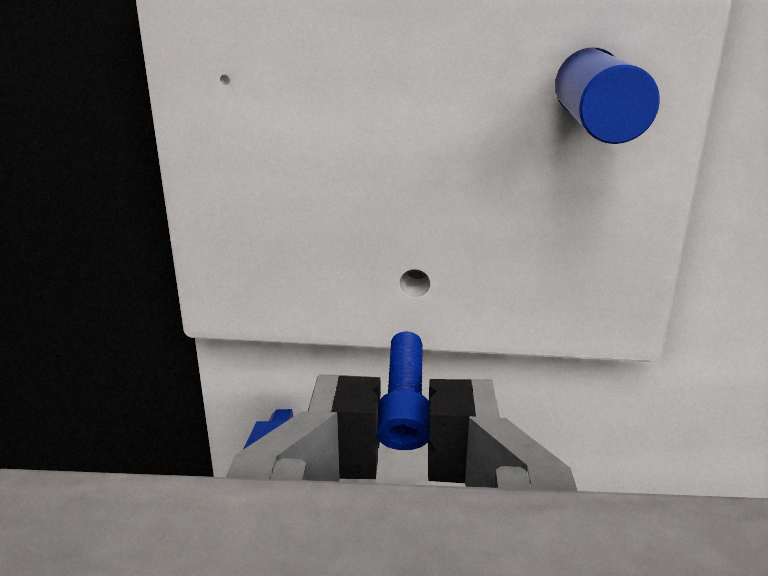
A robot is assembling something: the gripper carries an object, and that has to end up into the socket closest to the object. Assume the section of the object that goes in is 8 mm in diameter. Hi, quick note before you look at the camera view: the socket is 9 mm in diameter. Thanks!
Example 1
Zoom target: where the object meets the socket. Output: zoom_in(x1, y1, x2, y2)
zoom_in(290, 200, 520, 430)
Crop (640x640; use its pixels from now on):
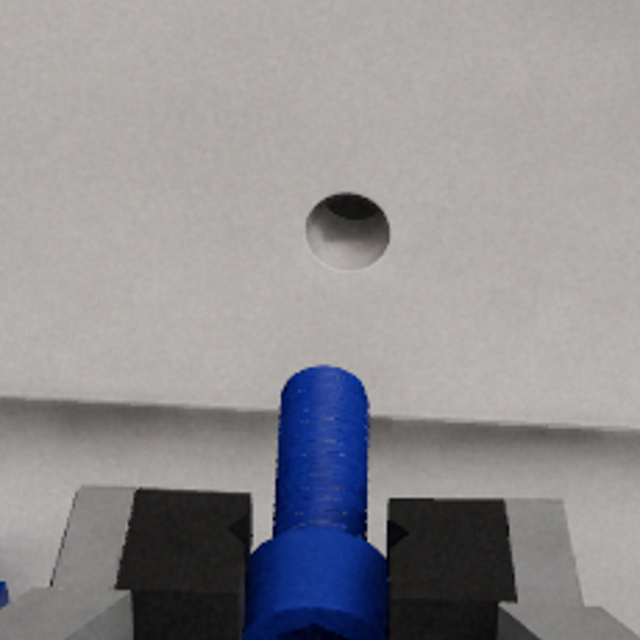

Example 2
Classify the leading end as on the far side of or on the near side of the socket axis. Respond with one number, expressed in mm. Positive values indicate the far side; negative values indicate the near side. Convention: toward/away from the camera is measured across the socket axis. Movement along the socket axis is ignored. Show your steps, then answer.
Leading end at [324, 396], socket at [347, 233]
Gap along the axis ≈ 33.2 mm
Pushed straight in, it lands at [348, 247]
Its miss has a component of 14.0 px to the far side
Scale that way ≈ 8.42 px/mm
Offset = 14.0 / 8.42 = 1.7 mm
Final answer: 1.7

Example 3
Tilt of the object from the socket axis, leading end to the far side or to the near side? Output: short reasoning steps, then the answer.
Leading end at [324, 396]
20 mm back along its center line: [318, 571]
If it were straight, that would be at [306, 514]
The difference has a component of 61.2 px to the far side
At about 10.15 px/mm, that's 61.2 / 10.15 = 6.0 mm
Its rear end leans asin(6.0 / 20) = 17° that way, so its leading end points to the near side
Final answer: near side

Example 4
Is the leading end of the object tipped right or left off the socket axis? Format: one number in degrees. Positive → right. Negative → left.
-5
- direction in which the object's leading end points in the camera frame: [0.05, -0.67, 0.74]
